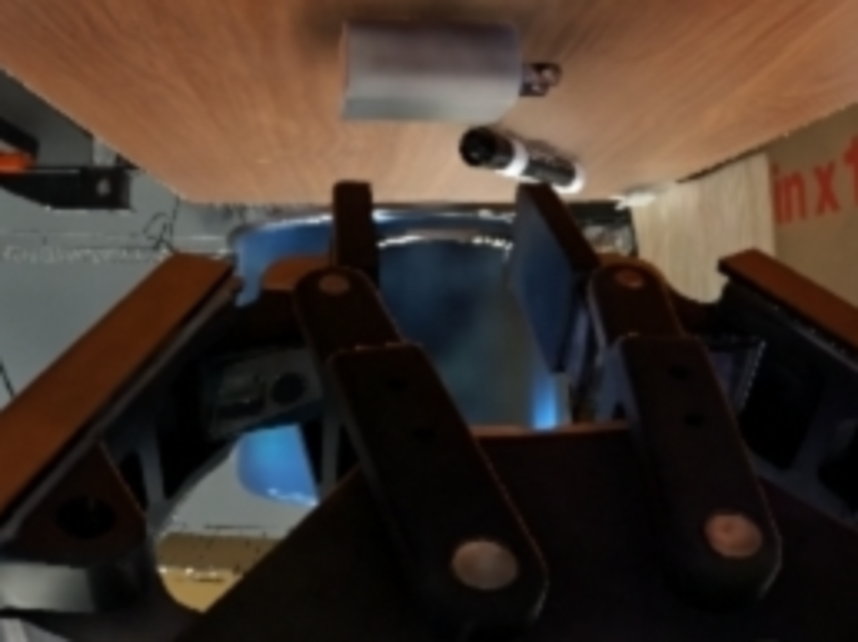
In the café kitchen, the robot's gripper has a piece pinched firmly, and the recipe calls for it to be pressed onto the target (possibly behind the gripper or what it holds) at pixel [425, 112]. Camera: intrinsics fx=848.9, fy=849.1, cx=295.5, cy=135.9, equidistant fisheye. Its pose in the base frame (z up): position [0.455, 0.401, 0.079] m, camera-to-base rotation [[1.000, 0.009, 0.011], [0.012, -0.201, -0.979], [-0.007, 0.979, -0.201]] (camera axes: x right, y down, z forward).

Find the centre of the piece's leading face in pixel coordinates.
x=402, y=237

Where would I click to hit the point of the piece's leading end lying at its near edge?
x=398, y=199

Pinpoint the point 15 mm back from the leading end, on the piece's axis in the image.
x=403, y=291

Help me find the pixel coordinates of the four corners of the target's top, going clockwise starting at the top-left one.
x=344, y=98, x=520, y=101, x=494, y=125, x=337, y=123

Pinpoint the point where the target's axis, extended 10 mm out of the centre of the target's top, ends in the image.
x=426, y=147

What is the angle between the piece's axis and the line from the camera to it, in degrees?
80

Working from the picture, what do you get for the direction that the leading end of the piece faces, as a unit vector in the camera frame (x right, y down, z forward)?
[0.00, -0.96, 0.28]

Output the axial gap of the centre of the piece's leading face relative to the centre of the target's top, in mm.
35

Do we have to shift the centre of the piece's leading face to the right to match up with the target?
Yes

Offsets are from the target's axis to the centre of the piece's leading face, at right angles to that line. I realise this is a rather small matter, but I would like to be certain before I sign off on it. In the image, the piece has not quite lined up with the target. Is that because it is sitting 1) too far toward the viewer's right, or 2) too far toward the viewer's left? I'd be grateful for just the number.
2

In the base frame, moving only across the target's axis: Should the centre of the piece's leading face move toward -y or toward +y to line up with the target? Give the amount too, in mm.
Hard to tell from this view: probably between 4 mm -y and 11 mm +y. A closer look or another angle would help.

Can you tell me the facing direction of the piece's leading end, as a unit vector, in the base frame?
[0.00, -0.09, -1.00]

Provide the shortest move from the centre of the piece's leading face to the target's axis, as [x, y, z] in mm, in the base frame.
[6.8, 1.0, 0.0]

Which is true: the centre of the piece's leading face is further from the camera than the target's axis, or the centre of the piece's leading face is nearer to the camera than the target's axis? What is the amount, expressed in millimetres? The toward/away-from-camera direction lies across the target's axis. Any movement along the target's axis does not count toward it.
Unclear from this view: probably between 5 mm nearer and 12 mm further. A closer look or another angle would help.

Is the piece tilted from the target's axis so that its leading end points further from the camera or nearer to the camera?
Further

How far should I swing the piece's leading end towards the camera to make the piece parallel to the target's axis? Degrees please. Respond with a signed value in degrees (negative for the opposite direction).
+5
